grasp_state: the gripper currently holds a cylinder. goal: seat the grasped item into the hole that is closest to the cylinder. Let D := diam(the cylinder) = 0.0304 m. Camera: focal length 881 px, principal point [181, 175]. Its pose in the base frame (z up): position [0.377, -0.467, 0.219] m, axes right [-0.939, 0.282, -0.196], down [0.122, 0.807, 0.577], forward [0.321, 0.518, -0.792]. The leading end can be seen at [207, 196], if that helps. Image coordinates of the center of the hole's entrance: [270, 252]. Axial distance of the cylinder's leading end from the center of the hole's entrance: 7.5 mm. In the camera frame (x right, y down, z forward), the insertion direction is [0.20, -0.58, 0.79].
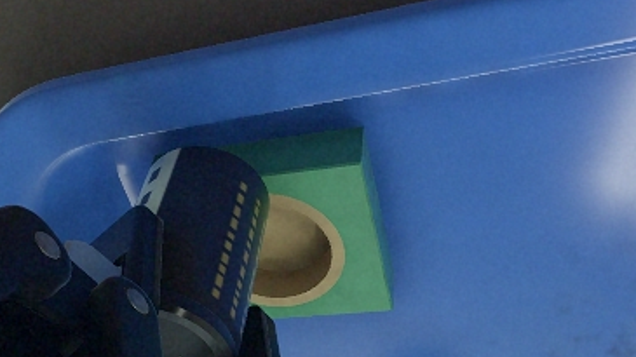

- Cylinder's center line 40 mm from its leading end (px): [170, 316]
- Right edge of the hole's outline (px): [330, 266]
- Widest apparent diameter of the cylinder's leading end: 127 px
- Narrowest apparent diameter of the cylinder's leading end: 97 px
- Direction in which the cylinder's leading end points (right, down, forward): [0.21, -0.59, 0.78]
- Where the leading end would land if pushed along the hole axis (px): [212, 177]
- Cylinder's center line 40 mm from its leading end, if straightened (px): [173, 313]

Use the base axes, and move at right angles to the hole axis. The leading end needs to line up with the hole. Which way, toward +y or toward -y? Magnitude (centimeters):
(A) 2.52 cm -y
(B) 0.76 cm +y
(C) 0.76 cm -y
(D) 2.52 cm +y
D

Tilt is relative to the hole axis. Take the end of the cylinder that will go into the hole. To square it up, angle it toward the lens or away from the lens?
Away from the lens

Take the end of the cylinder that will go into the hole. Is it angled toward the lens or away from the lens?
Toward the lens

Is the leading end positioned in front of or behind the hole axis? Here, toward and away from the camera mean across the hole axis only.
In front

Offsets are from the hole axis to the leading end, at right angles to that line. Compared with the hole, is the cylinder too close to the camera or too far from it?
Too close

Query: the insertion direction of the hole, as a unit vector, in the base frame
[0.00, 0.00, -1.00]

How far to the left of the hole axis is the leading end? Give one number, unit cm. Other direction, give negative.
+1.84

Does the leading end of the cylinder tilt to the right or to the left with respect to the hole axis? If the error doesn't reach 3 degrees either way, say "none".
none

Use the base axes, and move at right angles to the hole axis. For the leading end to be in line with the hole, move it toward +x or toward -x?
-x
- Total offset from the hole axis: 2.67 cm
